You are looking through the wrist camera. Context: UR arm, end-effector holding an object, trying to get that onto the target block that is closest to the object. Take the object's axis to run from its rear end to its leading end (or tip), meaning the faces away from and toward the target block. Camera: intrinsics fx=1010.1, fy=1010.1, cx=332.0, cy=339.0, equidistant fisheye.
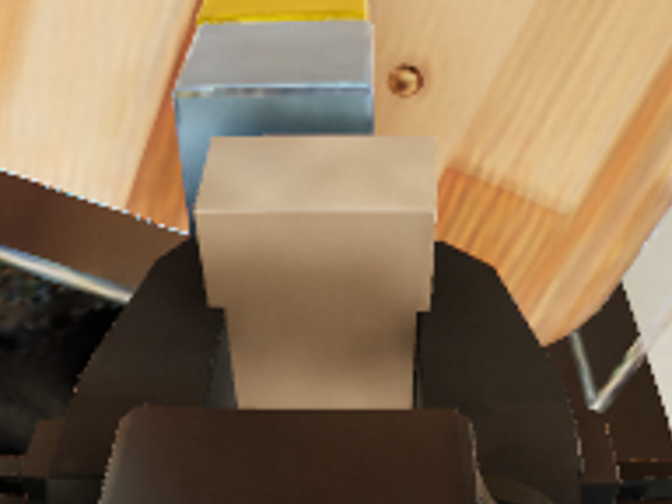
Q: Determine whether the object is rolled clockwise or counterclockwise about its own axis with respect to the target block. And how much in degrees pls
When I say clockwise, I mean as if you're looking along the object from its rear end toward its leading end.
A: 1.1° clockwise
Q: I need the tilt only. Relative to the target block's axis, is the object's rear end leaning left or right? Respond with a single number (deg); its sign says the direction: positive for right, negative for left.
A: 1.0
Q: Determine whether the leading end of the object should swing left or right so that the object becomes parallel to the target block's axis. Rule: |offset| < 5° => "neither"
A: neither
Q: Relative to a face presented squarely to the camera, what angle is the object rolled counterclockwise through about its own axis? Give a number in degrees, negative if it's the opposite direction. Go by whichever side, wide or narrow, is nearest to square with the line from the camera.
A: 3.2
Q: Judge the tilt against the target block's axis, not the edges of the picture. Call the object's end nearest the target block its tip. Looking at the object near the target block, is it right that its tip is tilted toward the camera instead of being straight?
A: Yes
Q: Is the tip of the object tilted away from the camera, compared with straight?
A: No
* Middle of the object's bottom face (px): x=329, y=295
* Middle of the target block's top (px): x=283, y=266
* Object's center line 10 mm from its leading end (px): x=326, y=345
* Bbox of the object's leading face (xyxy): [211, 134, 436, 417]
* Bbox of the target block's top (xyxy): [167, 83, 378, 412]
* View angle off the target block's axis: 33.8°
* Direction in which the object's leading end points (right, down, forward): [0.03, -0.75, 0.66]
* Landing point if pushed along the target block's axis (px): x=330, y=269
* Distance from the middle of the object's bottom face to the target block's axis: 7.3 mm
